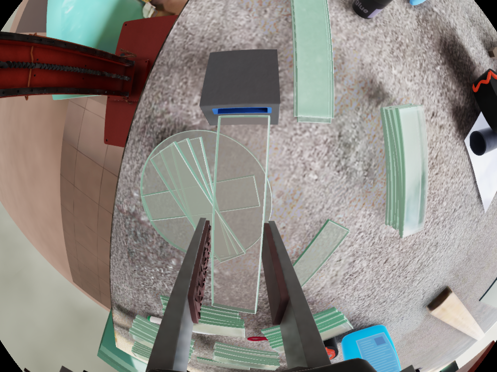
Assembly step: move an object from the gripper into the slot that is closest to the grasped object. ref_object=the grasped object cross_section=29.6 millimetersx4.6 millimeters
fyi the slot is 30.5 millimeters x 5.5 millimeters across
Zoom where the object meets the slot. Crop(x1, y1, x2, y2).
crop(90, 20, 340, 270)
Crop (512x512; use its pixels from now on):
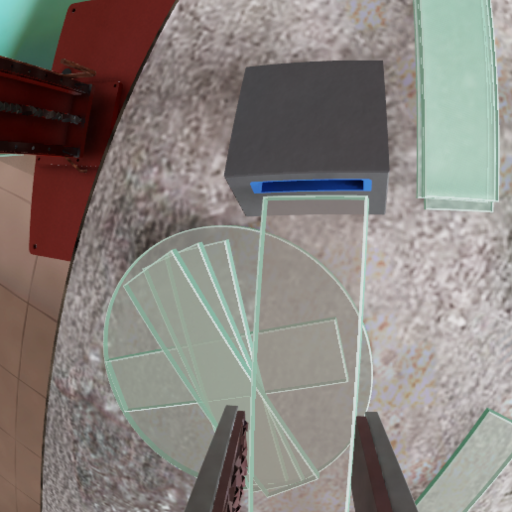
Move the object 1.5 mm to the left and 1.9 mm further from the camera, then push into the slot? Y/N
No. Tilt the object's tail end 14° nearer to the camera, pivoting on its leading end. Turn it 5° clockwise, as seen from its tail end. Then make that move, and slide it straight in.
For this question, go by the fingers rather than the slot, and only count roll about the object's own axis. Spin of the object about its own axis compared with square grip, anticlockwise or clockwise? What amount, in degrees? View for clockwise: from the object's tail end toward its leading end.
15° anticlockwise
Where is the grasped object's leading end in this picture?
(315,197)
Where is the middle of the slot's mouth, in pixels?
(310,185)
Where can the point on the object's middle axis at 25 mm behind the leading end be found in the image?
(309,285)
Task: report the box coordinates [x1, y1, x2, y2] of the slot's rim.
[257, 179, 363, 192]
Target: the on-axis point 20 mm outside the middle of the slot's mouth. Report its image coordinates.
(306,247)
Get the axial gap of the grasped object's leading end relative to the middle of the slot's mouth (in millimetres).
5.1
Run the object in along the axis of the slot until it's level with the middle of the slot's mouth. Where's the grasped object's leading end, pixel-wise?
(316,182)
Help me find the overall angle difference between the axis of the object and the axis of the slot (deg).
14
